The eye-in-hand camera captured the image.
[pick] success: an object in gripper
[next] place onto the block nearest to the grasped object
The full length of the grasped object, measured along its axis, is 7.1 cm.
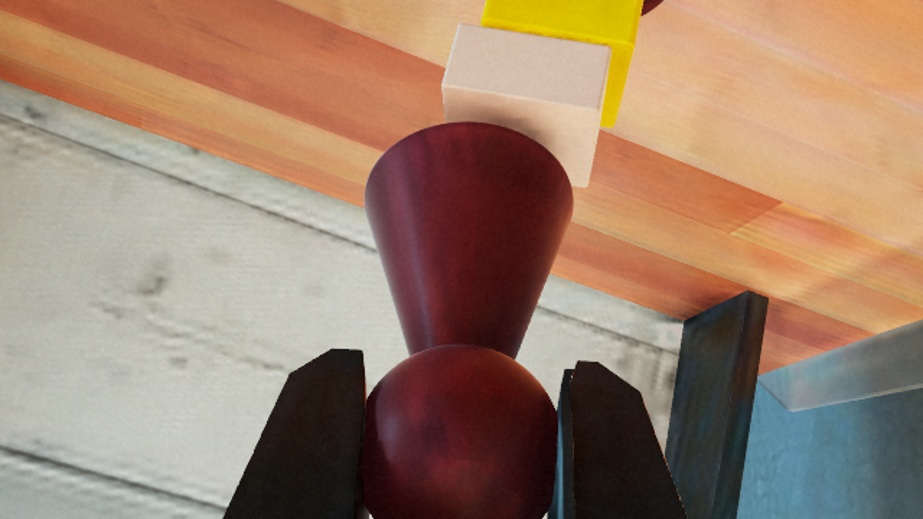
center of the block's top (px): (518, 140)
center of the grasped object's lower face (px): (468, 200)
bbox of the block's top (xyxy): [439, 84, 600, 190]
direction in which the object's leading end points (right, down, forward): [0.03, -0.72, 0.69]
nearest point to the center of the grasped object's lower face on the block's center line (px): (505, 194)
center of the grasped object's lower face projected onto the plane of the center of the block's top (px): (481, 148)
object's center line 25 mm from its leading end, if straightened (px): (438, 322)
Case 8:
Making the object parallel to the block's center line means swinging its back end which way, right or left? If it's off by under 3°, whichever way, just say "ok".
left
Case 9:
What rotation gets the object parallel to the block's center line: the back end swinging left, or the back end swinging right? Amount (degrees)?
9° left
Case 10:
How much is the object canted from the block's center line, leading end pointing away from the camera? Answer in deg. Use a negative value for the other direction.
21
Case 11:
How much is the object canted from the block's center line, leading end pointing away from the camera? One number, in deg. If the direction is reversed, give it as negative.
21
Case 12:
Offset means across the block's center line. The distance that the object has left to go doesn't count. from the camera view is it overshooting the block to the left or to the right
to the left
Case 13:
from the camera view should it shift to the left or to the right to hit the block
to the right
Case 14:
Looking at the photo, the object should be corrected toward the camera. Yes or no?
Yes
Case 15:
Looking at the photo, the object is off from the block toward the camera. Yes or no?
No
